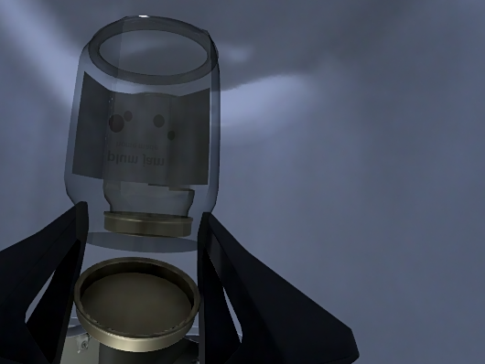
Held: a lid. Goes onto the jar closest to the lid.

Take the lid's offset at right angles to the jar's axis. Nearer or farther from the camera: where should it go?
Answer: nearer
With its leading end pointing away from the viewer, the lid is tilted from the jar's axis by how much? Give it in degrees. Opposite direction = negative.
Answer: -22
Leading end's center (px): (137, 290)
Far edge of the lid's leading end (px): (140, 256)
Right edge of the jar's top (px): (204, 244)
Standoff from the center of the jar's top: 21.2 mm
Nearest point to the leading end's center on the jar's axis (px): (135, 302)
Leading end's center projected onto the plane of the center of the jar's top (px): (141, 235)
